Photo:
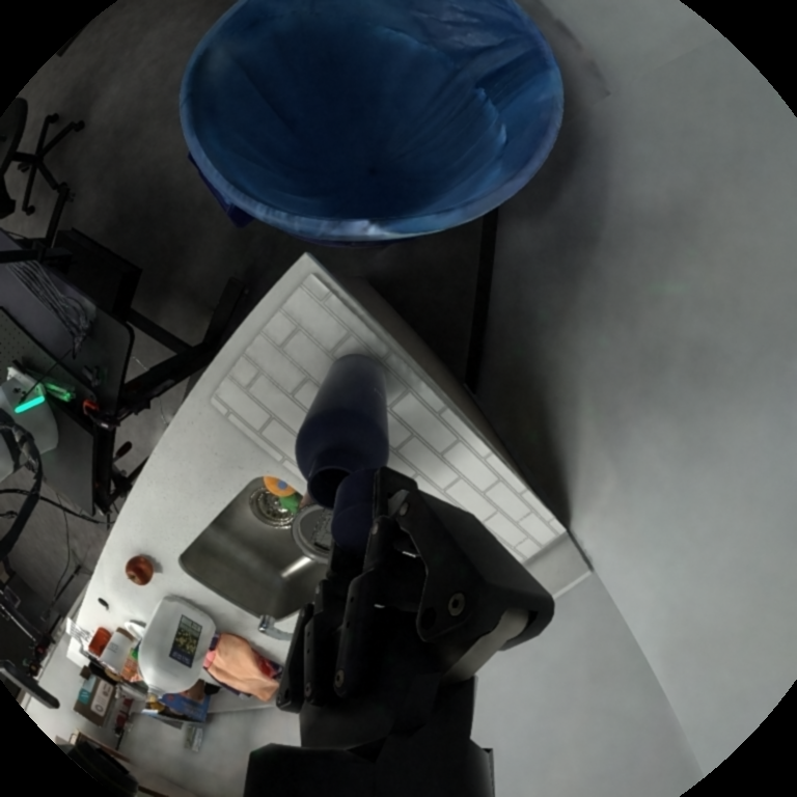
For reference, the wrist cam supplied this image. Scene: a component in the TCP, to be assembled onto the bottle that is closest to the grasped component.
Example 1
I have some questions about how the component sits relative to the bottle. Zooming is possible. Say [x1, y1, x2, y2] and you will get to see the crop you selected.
[250, 340, 510, 600]
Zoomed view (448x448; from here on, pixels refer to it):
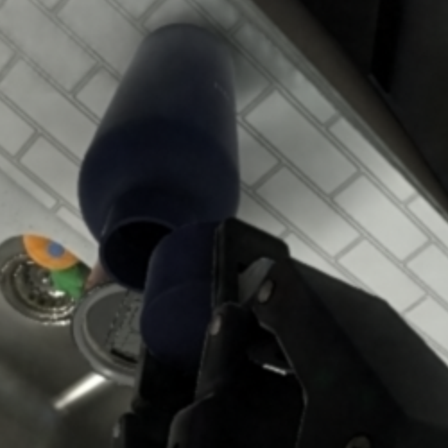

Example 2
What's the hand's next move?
Swing the component's tail end 3° toward the camera, pivoting on its leading end. Move the component 23.9 mm left and 16.7 mm away from the camera. Then guide it straight on.

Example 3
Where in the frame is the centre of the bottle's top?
(146, 257)

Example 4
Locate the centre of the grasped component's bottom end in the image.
(215, 271)

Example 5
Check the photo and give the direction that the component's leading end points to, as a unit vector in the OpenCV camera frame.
[-0.03, -0.42, 0.91]

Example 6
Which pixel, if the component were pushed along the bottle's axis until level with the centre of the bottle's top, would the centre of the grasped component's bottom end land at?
(216, 227)
